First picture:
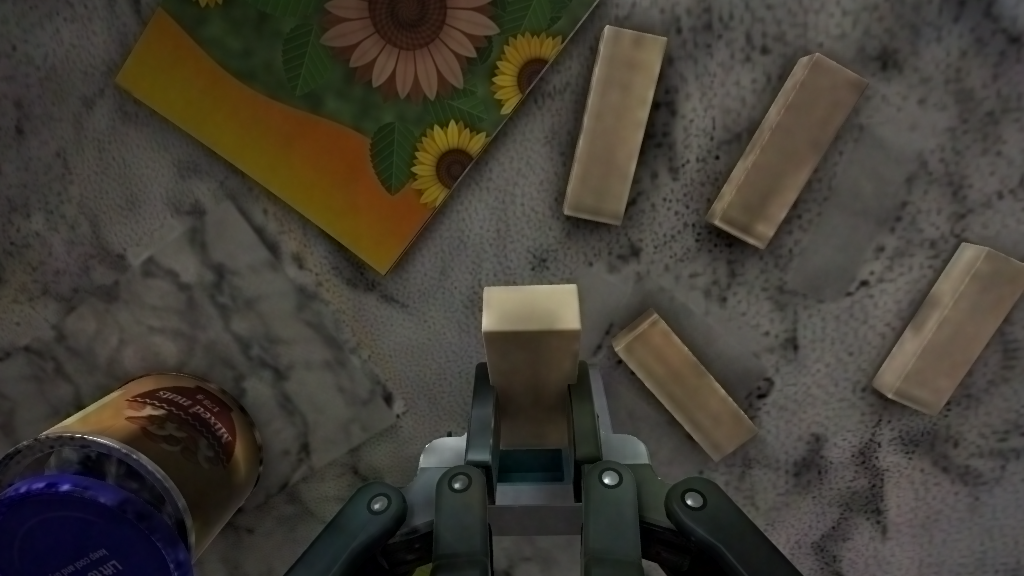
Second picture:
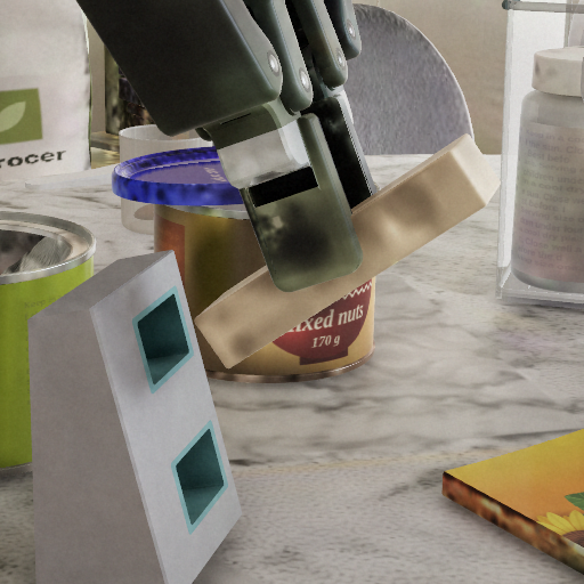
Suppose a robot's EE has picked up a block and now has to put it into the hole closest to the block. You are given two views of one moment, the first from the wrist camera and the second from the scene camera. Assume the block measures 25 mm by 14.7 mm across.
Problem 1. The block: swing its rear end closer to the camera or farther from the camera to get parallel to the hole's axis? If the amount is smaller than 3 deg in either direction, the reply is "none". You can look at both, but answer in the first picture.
Farther
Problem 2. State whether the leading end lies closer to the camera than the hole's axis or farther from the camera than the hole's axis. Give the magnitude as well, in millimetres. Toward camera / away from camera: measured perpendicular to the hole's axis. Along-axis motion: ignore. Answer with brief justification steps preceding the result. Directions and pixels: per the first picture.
The first picture: leading end at x=535, y=430, hole at x=528, y=464
The second picture: leading end at x=225, y=330, hole at x=164, y=338
Let g be the gap along the axis, d the offset away from the first picture's camera, and s the offset to the right in the first picture
s ≈ 3.0 mm
In the first picture it looks 12.0 mm out along the axis: 0.68 g + 0.73 d - 0.01 s = 12.0
In the second picture it looks 0.6 mm across the axis (down is positive): 0.97 d + 0.25 s = 0.6
Solving: g = 17.9 mm, d = -0.2 mm
Final answer: 0.2 mm closer
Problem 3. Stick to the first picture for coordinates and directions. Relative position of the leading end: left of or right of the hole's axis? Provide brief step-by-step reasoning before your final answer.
Leading end at x=535, y=430, hole at x=528, y=464
Gap along the axis ≈ 17.8 mm
Pushed straight in, it lands at x=536, y=465
Its miss has a component of 8.0 px right
Scale that way ≈ 2.63 px/mm
Offset = 8.0 / 2.63 = 3.0 mm
Final answer: Right
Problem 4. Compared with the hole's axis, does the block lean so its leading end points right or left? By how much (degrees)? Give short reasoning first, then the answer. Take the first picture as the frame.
Leading end at x=535, y=430
50 mm back along its center line: x=532, y=358
If it were straight, that would be at x=532, y=313
The difference has a component of 1.1 px left
At about 3.27 px/mm, that's 1.1 / 3.27 = 0.3 mm
Its rear end leans asin(0.3 / 50) = 0° that way
Final answer: 0 deg
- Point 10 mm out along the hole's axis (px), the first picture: x=527, y=445
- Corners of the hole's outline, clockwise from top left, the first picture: x=494, y=449, x=561, y=448, x=564, y=481, x=492, y=482
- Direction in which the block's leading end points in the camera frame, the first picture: [0.05, 0.62, 0.78]
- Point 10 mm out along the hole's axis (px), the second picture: x=200, y=332
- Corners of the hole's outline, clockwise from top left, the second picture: x=136, y=322, x=174, y=292, x=189, y=352, x=153, y=385
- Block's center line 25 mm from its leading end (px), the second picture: x=304, y=279
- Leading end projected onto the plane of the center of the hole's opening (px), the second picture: x=159, y=341
